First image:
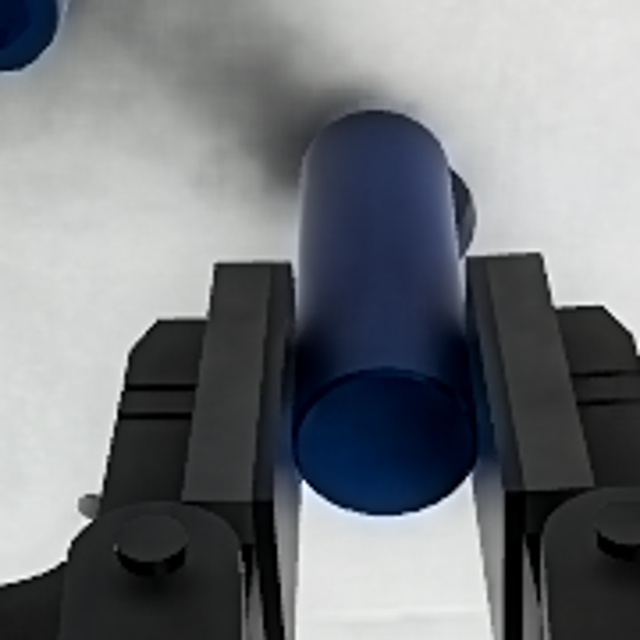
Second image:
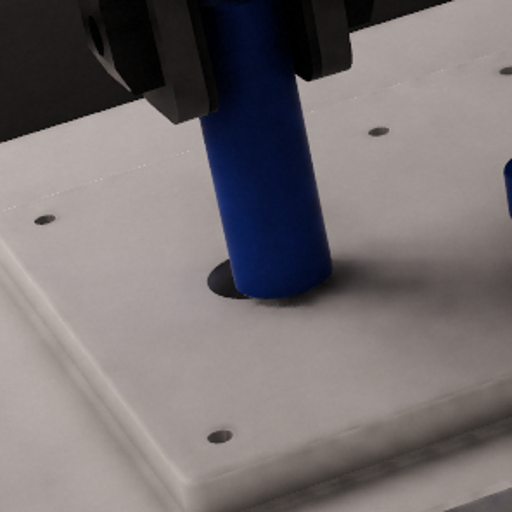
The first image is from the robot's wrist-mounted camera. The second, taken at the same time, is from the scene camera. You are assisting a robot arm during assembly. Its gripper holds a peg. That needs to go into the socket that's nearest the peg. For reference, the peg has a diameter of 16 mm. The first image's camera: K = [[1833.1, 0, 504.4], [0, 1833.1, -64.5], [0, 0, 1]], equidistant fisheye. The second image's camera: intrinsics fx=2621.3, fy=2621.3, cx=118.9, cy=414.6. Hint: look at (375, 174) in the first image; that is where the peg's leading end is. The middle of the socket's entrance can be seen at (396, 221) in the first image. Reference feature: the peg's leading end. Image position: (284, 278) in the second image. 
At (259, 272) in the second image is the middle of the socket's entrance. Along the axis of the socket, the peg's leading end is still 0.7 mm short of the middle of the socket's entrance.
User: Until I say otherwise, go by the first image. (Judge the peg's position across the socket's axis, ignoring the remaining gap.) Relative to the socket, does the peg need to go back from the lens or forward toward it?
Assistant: Back from the lens, 6.1 mm.
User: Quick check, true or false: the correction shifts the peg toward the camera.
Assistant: False
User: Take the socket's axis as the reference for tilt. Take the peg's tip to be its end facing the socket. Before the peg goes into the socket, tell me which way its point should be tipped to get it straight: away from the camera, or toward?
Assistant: Away
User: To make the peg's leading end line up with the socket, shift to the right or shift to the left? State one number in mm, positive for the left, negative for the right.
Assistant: -2.0
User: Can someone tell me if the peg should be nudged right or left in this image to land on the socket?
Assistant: It should be nudged right.
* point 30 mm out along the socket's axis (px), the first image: (404, 359)
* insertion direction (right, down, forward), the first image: [-0.08, -0.30, 0.95]
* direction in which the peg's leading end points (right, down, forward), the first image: [-0.08, -0.36, 0.93]
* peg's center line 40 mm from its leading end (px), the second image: (236, 45)
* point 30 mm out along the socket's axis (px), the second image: (227, 104)
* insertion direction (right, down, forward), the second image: [0.19, 0.85, 0.48]
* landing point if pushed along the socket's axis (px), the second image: (285, 282)
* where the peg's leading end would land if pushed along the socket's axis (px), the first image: (375, 171)
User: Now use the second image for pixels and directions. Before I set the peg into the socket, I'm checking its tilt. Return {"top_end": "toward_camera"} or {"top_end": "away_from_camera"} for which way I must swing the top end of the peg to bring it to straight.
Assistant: {"top_end": "toward_camera"}
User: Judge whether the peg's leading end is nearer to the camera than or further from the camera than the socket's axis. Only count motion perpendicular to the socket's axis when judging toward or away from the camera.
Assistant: nearer
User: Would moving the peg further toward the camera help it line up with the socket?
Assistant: No
